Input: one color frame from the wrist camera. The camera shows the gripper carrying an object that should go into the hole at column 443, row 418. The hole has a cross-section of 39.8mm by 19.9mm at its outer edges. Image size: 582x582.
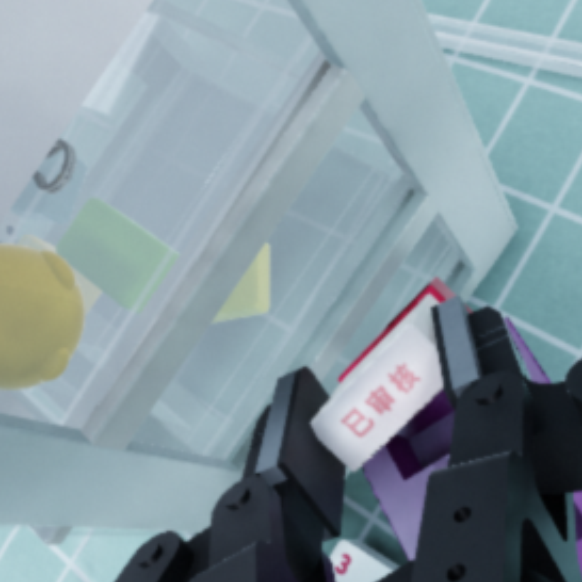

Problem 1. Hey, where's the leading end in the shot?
(413, 340)
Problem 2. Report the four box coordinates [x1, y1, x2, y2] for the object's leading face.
[351, 275, 479, 402]
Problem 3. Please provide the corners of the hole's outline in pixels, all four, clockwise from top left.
(374, 425), (483, 356), (517, 411), (404, 481)
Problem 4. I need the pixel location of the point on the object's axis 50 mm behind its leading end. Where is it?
(390, 383)
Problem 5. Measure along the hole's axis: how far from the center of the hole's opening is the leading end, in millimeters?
8.4 mm
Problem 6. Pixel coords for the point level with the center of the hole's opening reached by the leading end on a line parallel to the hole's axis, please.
(422, 347)
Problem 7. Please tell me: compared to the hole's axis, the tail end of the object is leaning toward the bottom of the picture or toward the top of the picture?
Down
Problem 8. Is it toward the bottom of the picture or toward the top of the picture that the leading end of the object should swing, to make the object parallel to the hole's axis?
Down
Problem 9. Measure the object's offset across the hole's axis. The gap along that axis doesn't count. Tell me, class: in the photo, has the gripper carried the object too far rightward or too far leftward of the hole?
It has carried it too far leftward.
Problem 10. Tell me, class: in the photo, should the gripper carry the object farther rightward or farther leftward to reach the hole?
It should carry it farther rightward.
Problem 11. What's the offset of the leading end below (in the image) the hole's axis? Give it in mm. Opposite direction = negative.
-22.9
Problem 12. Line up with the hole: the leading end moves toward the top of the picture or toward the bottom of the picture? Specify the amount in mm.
Down, 22.9 mm
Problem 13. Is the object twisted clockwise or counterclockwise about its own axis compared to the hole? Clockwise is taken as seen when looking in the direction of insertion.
Counterclockwise
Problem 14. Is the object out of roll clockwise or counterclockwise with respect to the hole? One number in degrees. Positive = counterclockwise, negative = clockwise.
+10.5
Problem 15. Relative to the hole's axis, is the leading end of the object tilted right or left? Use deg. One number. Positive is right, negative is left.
-9.6
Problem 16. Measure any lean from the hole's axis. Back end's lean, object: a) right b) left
a
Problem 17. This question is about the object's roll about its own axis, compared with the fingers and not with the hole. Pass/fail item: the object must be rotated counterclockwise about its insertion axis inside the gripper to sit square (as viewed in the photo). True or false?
False
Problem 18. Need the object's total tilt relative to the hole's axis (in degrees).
30.1 degrees
